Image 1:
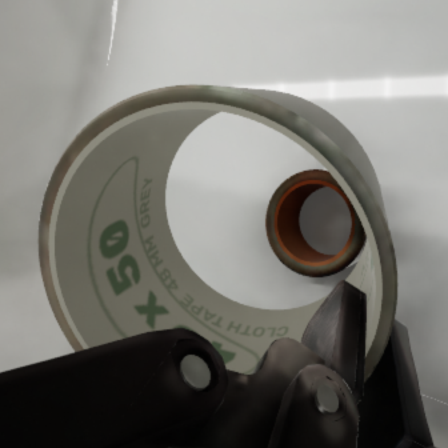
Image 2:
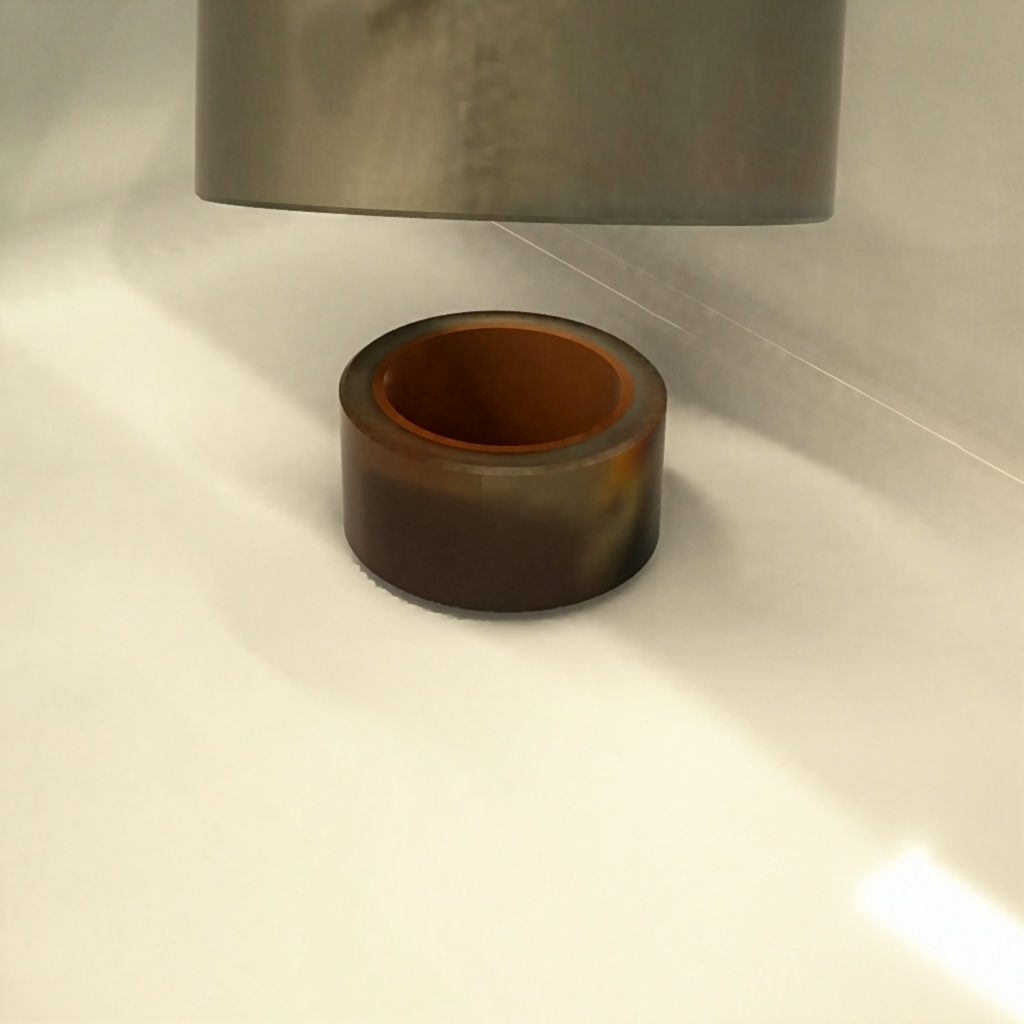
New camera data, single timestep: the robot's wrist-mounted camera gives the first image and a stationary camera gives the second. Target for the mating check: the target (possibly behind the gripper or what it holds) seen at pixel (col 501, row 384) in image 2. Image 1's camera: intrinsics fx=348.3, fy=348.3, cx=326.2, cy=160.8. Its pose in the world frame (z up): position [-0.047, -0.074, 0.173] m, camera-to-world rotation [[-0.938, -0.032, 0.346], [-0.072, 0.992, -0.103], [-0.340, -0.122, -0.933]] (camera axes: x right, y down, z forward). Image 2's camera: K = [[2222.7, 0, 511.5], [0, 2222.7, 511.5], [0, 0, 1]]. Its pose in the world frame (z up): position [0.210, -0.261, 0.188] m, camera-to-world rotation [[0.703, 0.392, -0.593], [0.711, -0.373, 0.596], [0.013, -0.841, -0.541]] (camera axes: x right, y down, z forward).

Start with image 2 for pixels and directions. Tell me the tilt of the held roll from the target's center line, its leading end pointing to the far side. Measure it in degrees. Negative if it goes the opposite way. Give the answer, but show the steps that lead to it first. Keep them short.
If it were straight, the held roll would be seen about 65° from end-on
It's seen about 88° from end-on
Its rear end leans 88 - 65 = 23° to the far side, so its leading end points to the near side
Final answer: -23
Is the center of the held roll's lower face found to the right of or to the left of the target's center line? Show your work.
Leading end at (515, 207), target at (501, 384)
Gap along the axis ≈ 31.5 mm
Pushed straight on, it lands at (512, 410)
Its miss has a component of 11.2 px right
Scale that way ≈ 6.96 px/mm
Offset = 11.2 / 6.96 = 1.6 mm
Final answer: right
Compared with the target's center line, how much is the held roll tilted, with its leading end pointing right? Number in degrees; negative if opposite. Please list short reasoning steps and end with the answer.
Leading end at (515, 207)
20 mm back along its center line: (521, 55)
If it were straight, that would be at (517, 66)
The difference has a component of 3.3 px right
At about 7.61 px/mm, that's 3.3 / 7.61 = 0.4 mm
Its rear end leans asin(0.4 / 20) = 1° that way, so its leading end points left
Final answer: -1
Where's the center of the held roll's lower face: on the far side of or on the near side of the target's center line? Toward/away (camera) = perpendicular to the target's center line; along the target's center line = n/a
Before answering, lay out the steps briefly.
Image 2: leading end at (515, 207), target at (501, 384)
Image 1: leading end at (265, 212), target at (313, 221)
Let g be the gap along the axis, d the offset away from image 2's camera, and s the offset to the right in image 2
s ≈ 1.6 mm
In image 2 it looks 23.8 mm out along the axis: 0.87 g + 0.49 d = 23.8
In image 1 it looks -5.2 mm across the axis (down is positive): 0.83 d + 0.56 s = -5.2
Solving: g = 31.5 mm, d = -7.3 mm
Final answer: near side
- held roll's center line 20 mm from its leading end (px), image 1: (247, 233)
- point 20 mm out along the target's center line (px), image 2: (503, 260)
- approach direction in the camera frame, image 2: [-0.01, 0.84, 0.54]
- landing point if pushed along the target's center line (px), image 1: (300, 211)
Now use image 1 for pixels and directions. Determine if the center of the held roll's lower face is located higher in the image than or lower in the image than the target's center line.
higher
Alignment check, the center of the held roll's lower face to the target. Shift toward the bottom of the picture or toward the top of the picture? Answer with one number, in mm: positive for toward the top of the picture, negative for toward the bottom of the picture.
-4.9
